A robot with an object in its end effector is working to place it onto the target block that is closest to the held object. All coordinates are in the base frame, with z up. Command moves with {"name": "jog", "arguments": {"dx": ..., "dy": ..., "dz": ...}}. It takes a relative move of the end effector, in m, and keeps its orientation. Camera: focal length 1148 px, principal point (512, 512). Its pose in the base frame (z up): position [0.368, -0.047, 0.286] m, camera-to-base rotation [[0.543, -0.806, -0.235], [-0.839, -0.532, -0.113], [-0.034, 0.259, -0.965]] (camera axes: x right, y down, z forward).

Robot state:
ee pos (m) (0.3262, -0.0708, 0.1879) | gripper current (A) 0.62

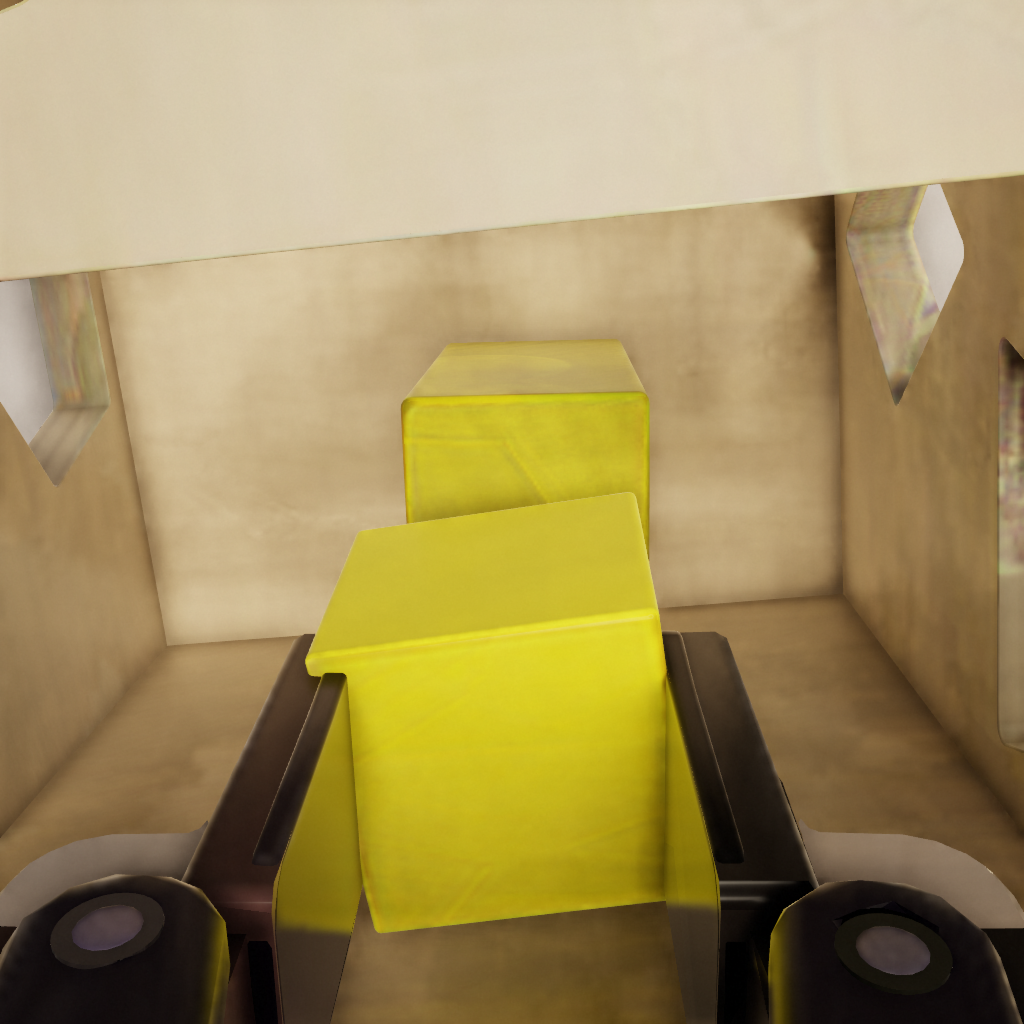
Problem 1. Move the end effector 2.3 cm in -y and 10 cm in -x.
{"name": "jog", "arguments": {"dx": -0.1000, "dy": -0.0230, "dz": 0.0000}}
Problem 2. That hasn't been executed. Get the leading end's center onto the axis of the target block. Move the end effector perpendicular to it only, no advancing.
{"name": "jog", "arguments": {"dx": 0.0080, "dy": 0.0042, "dz": 0.0000}}
